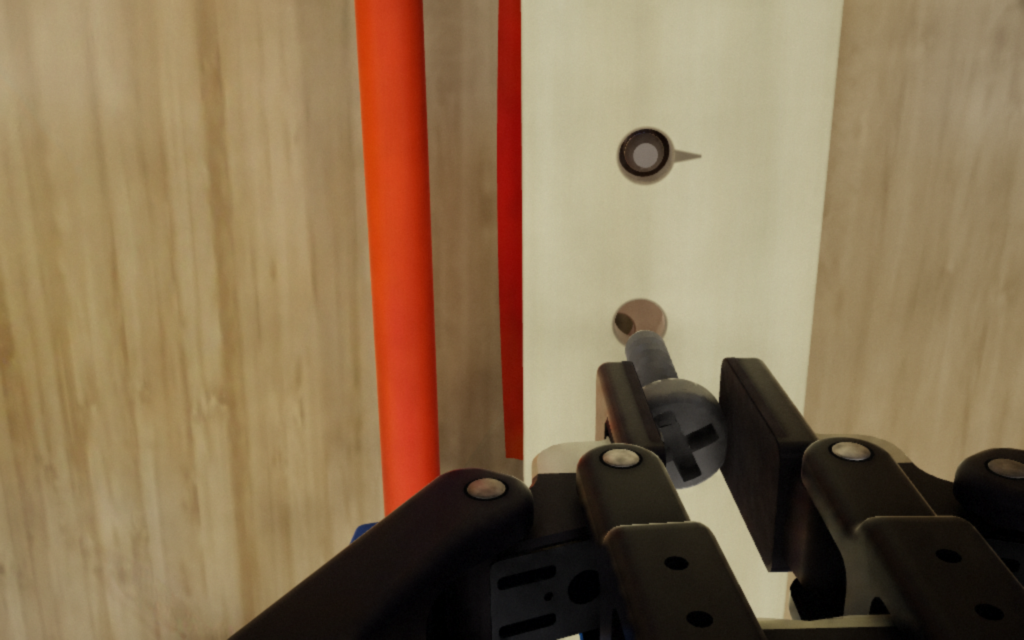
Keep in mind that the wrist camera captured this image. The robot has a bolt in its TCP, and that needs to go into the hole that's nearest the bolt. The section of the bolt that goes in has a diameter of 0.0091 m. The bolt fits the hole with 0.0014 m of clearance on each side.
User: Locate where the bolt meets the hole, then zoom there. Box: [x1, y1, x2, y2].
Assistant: [580, 300, 710, 430]
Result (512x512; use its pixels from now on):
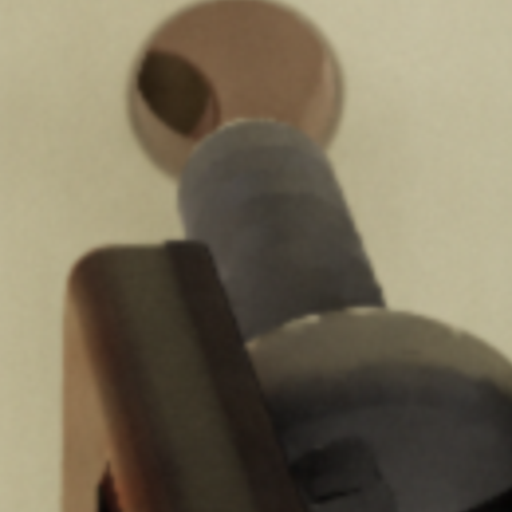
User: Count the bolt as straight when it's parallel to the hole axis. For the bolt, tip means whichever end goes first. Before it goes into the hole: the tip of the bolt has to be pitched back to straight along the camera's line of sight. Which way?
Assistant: Away from the lens
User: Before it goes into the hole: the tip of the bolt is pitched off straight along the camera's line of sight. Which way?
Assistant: Toward the lens
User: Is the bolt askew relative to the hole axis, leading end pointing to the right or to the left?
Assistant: left
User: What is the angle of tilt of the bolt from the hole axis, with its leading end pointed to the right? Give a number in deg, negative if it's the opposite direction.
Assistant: -3
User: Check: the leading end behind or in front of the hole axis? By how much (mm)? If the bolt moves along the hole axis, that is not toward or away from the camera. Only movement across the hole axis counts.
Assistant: 0 mm
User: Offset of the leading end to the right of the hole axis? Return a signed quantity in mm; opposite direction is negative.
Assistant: 0
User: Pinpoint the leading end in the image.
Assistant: [246, 163]
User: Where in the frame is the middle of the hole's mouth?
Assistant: [235, 97]
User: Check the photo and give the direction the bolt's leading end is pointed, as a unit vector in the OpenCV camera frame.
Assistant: [0.00, -0.35, 0.94]
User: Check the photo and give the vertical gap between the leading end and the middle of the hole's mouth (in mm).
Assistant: 11 mm
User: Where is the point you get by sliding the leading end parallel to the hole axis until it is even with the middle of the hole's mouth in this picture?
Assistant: [235, 101]
